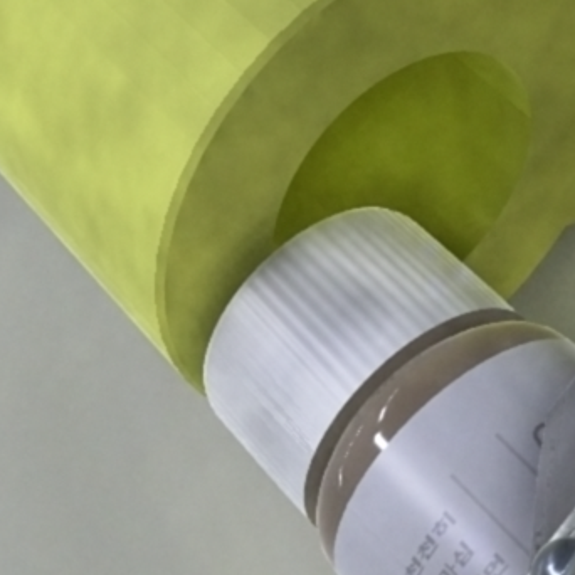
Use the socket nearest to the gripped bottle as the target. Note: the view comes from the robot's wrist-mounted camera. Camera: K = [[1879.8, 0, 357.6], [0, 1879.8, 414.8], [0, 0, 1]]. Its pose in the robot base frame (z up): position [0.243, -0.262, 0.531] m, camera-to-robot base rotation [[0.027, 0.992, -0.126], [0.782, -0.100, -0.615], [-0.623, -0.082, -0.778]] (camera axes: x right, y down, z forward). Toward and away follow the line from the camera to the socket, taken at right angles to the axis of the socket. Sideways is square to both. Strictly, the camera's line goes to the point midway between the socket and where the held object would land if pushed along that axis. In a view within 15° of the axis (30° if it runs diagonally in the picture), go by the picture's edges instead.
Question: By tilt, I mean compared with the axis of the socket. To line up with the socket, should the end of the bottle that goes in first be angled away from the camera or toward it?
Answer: away

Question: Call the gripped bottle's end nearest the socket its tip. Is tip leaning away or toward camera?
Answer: toward

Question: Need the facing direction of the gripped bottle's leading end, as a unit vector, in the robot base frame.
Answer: [-0.70, -0.71, 0.06]

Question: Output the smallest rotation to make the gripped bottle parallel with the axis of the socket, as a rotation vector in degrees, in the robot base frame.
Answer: [2, -2, 1]

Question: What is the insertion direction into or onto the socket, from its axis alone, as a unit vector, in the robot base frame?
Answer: [-0.69, -0.72, 0.00]

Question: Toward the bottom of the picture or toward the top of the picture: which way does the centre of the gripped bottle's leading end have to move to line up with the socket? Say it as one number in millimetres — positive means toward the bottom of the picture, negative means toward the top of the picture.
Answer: -12

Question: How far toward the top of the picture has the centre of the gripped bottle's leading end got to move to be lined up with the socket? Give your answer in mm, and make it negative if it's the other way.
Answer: 12

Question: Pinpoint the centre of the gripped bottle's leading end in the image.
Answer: (312, 314)

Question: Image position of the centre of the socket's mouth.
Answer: (406, 192)

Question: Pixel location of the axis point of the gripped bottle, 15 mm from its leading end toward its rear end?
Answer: (436, 440)

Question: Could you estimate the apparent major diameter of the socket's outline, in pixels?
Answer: 323

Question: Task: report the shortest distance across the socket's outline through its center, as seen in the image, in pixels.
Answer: 190

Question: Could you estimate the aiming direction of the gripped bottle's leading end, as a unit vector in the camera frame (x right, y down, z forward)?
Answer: [-0.61, -0.63, 0.48]

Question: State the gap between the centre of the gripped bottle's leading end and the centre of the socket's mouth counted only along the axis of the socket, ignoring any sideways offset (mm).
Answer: 2

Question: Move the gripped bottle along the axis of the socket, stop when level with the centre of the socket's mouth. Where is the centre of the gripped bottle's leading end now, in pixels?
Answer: (299, 301)
